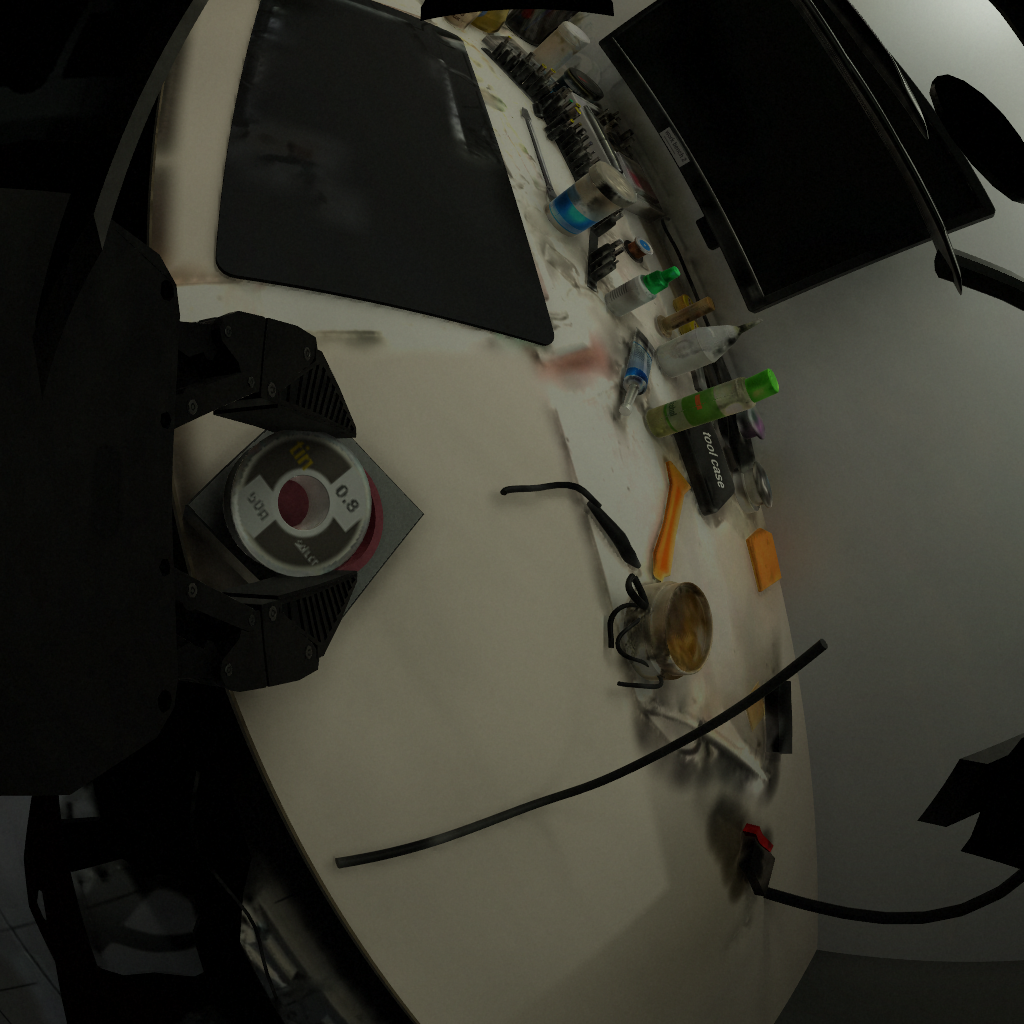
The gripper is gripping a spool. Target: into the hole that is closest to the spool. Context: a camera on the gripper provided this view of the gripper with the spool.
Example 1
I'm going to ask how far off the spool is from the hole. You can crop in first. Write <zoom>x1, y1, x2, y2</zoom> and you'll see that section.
<zoom>90, 330, 470, 710</zoom>
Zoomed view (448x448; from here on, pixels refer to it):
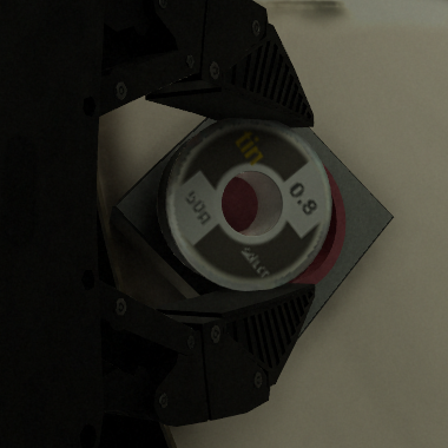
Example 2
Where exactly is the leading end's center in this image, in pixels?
(231, 204)
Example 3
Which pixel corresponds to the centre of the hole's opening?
(270, 213)
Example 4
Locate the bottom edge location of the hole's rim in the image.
(264, 286)
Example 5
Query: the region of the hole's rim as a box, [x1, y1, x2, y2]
[200, 143, 336, 286]
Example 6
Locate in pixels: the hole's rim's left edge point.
(199, 199)
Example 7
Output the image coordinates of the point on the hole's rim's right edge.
(337, 225)
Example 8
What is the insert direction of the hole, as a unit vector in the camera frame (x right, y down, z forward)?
[-0.63, 0.22, 0.75]
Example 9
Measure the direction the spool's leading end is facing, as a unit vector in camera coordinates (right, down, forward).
[-0.63, -0.02, 0.78]
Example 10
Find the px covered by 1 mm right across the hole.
2.4
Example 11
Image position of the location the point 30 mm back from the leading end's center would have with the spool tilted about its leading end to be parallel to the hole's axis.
(253, 183)
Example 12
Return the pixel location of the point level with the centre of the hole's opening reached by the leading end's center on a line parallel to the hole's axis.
(224, 210)
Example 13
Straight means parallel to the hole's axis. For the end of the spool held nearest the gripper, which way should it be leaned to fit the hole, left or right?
left
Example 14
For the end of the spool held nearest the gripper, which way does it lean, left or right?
right
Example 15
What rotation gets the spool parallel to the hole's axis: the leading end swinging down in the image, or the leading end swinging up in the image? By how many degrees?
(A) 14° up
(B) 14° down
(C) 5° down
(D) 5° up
B
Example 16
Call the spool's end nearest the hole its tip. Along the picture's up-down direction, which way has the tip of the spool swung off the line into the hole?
Upward
